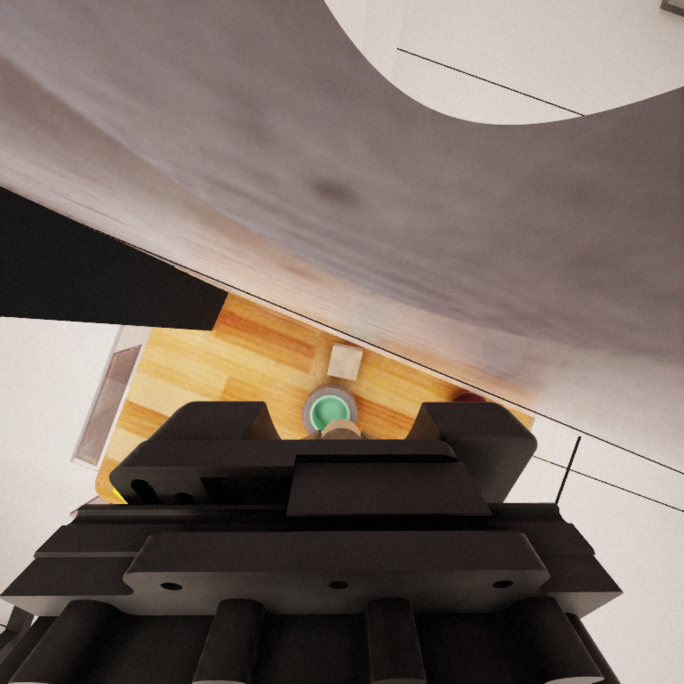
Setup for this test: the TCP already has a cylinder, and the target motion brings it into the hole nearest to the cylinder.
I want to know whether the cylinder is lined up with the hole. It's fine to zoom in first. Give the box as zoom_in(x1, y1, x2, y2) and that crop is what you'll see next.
zoom_in(280, 360, 400, 480)
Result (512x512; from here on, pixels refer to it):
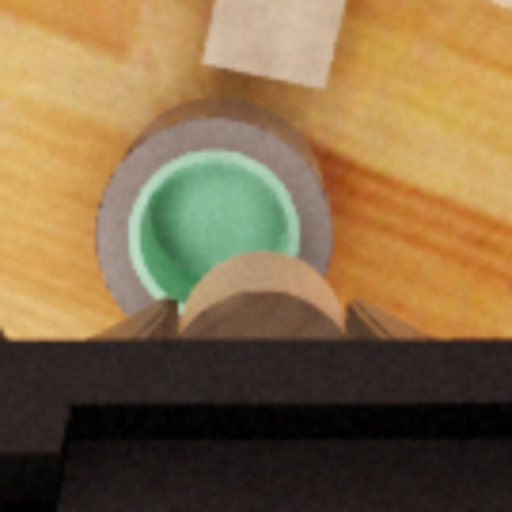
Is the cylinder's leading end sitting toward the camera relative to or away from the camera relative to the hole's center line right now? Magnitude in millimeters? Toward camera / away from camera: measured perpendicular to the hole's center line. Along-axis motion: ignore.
Away, 6.8 mm
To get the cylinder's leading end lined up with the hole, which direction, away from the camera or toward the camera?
Toward
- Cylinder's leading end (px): x=262, y=338
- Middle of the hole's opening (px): x=213, y=235
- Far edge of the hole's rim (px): x=207, y=310
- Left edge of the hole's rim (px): x=139, y=229
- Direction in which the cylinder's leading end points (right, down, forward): [0.00, 0.16, 0.99]
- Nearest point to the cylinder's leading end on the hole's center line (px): x=203, y=295
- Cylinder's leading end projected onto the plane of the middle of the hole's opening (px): x=263, y=271
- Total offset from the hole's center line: 13.3 mm
